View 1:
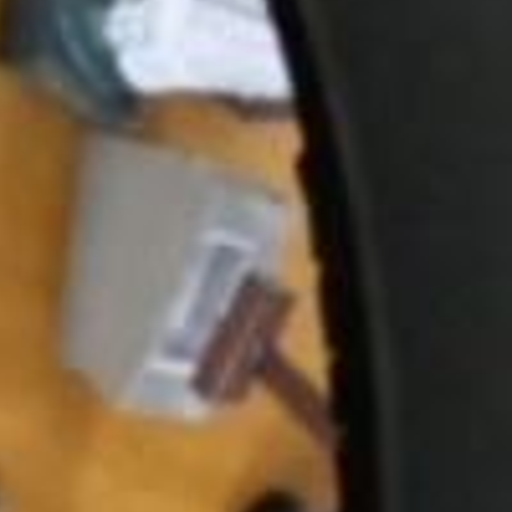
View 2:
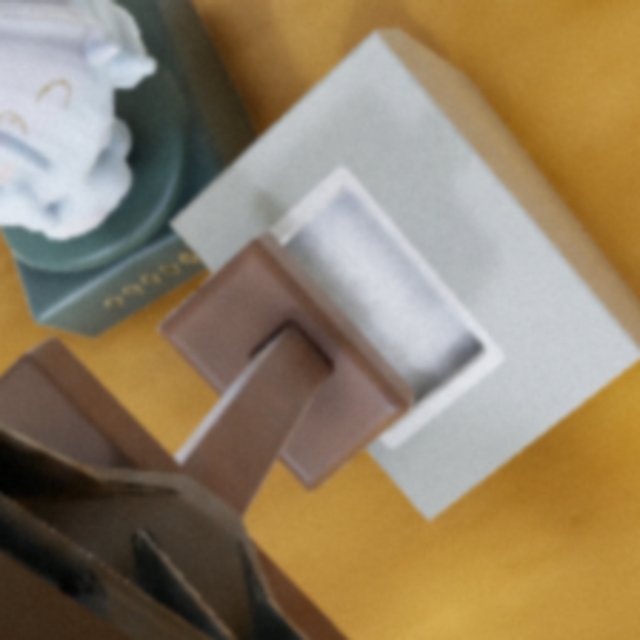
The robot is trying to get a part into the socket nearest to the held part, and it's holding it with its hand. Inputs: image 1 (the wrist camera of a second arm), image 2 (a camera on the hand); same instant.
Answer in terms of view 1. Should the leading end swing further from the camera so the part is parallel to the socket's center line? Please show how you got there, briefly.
If it were straight, the part would be seen about 62° from end-on
It's seen about 66° from end-on
Its tail end leans 66 - 62 = 4° further from the camera, so its leading end points nearer to the camera
=> Yes

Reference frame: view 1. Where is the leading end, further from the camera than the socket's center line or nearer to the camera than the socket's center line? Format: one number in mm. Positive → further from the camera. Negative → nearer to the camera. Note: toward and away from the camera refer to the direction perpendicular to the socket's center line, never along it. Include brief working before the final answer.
View 1: leading end at (232, 329), socket at (203, 304)
View 2: leading end at (293, 355), socket at (367, 311)
Let g be the gap along the axis, d the offset away from view 1's camera, and s the offset downward in view 1
s ≈ -0.3 mm
In view 1 it looks 15.8 mm out along the axis: 0.87 g + 0.49 d = 15.8
In view 2 it looks 20.2 mm out along the axis: 0.31 g - 0.91 d + 0.28 s = 20.2
Solving: g = 25.8 mm, d = -13.5 mm
=> -13.5

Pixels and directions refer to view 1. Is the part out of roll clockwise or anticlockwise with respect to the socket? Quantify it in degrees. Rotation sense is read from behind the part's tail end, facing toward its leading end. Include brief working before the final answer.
Across its leading end, its midline runs from (202, 385) to (260, 271)
Matched to the socket, that would run from (202, 385) to (261, 271)
So it's rolled about 1° anticlockwise
=> 1 deg anticlockwise

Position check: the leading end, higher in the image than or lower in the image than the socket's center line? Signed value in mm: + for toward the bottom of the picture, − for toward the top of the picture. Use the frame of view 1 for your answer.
-0.3

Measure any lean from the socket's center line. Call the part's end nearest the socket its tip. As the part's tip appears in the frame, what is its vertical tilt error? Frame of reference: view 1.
Tip tilted up

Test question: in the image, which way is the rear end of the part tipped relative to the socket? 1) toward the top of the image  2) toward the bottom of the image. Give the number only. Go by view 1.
2
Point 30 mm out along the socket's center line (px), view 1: (249, 346)
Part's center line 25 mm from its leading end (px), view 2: (272, 382)
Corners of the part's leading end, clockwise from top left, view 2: (169, 316), (267, 226), (418, 394), (319, 478)
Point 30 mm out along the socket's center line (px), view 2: (338, 337)
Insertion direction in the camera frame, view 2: [0.18, -0.29, 0.94]
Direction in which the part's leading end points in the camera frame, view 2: [0.09, -0.29, 0.95]
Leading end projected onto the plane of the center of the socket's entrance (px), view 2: (321, 331)
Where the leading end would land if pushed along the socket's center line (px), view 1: (192, 293)

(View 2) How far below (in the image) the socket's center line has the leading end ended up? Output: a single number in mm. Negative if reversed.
5.8

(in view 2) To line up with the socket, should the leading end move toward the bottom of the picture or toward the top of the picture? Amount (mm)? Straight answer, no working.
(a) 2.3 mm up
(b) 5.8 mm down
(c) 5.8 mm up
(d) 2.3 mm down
c

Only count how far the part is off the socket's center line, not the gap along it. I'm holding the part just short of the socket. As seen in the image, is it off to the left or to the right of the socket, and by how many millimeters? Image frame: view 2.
To the left, 12.3 mm

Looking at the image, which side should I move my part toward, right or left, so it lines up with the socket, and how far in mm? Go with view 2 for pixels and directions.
Right, 12.3 mm
